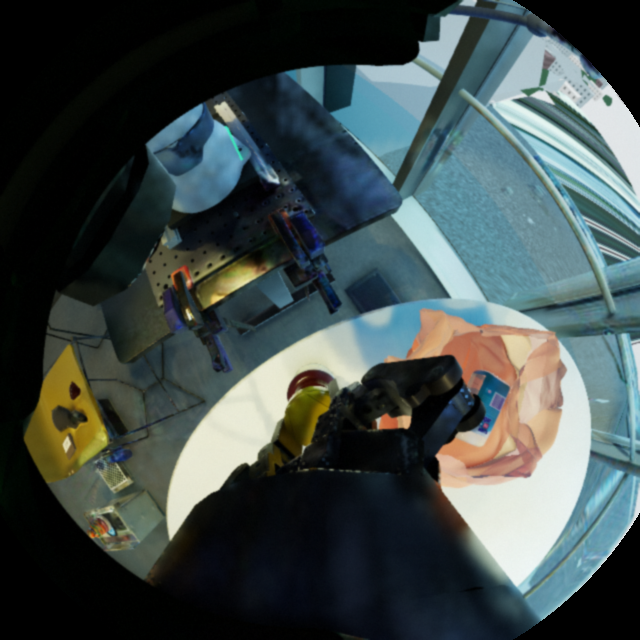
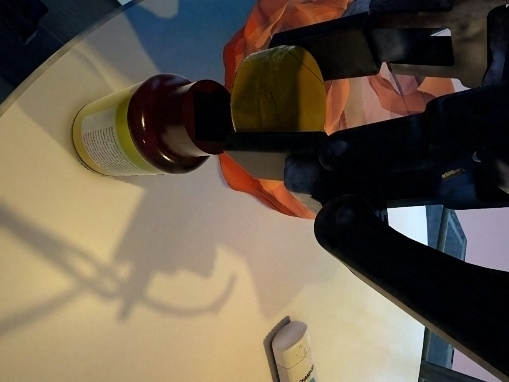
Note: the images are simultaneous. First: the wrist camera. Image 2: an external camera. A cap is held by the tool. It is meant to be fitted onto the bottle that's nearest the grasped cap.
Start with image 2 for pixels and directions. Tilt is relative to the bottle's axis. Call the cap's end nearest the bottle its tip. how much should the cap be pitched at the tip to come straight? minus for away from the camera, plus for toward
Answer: -2°
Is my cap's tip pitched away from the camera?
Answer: No.
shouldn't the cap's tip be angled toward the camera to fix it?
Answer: no
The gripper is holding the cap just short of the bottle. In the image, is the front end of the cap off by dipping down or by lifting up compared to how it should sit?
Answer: up
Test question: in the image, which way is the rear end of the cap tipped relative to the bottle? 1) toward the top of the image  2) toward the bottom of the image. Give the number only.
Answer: 2
